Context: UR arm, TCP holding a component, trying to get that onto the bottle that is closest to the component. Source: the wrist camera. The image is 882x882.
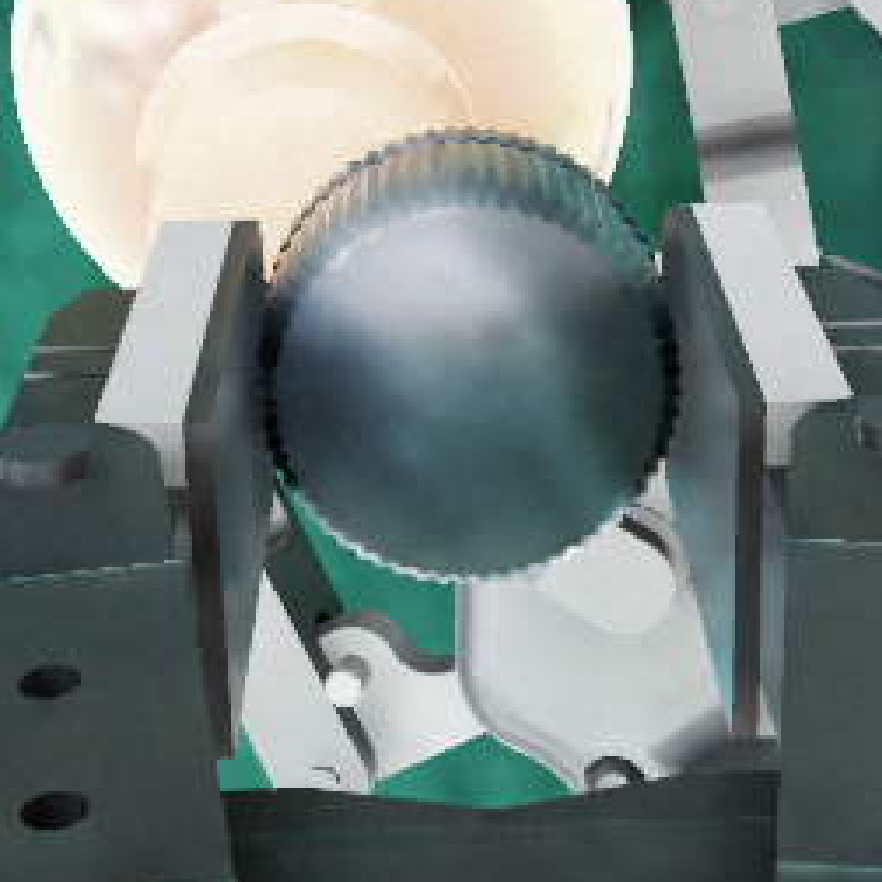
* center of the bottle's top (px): [300, 231]
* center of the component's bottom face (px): [464, 321]
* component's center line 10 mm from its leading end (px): [467, 362]
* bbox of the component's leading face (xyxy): [264, 125, 663, 507]
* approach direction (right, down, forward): [-0.03, -0.34, 0.94]
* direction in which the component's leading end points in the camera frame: [-0.04, -0.27, 0.96]
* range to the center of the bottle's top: 18.7 cm
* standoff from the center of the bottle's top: 18.3 mm
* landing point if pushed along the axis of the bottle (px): [459, 240]
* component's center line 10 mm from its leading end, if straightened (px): [467, 372]
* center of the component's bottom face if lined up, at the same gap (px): [288, 311]
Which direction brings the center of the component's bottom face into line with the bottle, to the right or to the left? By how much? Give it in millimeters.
left, 13.1 mm
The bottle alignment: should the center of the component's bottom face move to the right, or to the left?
left
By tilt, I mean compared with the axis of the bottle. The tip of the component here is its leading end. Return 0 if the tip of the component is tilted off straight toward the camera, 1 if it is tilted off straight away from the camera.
1
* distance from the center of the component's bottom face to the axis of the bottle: 13.1 mm
